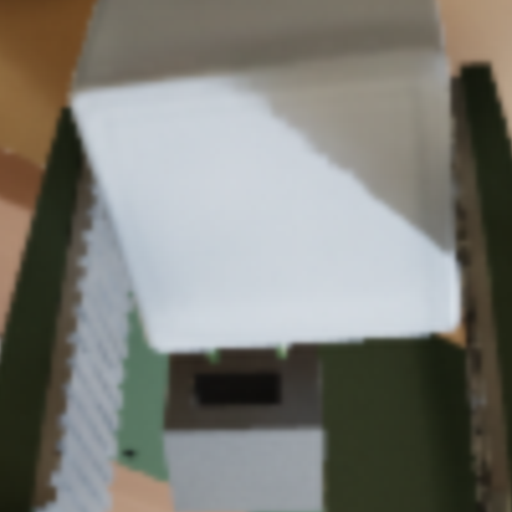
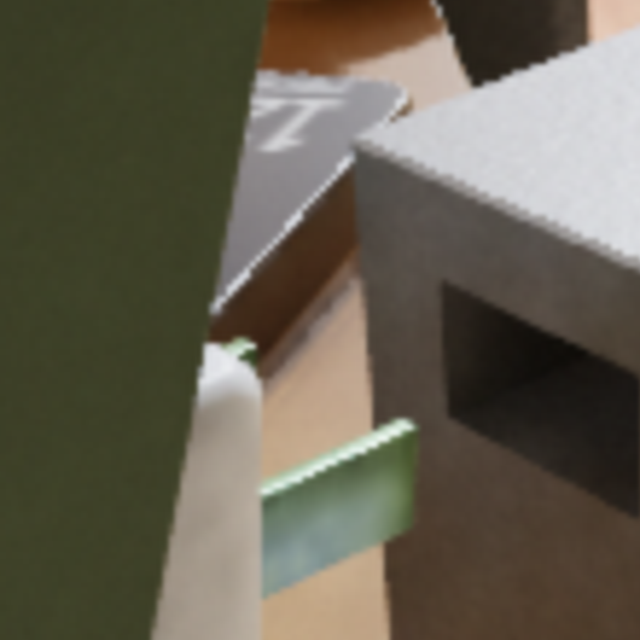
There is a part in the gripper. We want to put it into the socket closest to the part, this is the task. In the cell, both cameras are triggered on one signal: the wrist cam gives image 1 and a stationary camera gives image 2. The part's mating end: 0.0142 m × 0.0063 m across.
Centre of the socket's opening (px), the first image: (236, 388)
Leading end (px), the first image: (248, 348)
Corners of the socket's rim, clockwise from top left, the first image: (193, 373), (279, 371), (280, 404), (191, 407)
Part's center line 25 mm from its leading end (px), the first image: (225, 251)
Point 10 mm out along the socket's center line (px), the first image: (233, 352)
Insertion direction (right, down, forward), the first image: [0.09, 0.77, 0.63]
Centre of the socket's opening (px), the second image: (538, 397)
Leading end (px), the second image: (328, 430)
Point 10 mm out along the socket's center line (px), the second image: (399, 460)
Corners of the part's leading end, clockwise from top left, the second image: (243, 336), (421, 426), (416, 528), (243, 434)
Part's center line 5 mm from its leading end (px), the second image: (260, 460)
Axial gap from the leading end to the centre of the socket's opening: 12 mm
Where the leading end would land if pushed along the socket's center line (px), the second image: (502, 353)
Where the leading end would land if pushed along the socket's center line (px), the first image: (251, 394)
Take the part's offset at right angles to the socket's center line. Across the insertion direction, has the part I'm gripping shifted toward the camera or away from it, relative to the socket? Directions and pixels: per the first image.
It has shifted toward the camera.
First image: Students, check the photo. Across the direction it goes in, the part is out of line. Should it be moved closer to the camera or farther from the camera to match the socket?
Farther
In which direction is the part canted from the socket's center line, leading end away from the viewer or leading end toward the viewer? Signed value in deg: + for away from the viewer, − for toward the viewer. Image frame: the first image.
4
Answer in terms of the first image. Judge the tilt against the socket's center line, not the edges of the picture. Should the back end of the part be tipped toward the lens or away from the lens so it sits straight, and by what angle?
Away from the lens, 4°
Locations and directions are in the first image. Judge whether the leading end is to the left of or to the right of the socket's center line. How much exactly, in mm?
Right, 3 mm
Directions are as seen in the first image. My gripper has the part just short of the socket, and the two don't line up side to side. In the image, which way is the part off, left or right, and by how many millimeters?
Right, 3 mm
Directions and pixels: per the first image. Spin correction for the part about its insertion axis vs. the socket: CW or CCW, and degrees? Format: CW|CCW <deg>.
CCW 3
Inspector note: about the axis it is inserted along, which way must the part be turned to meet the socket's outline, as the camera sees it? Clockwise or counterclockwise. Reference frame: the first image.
counterclockwise
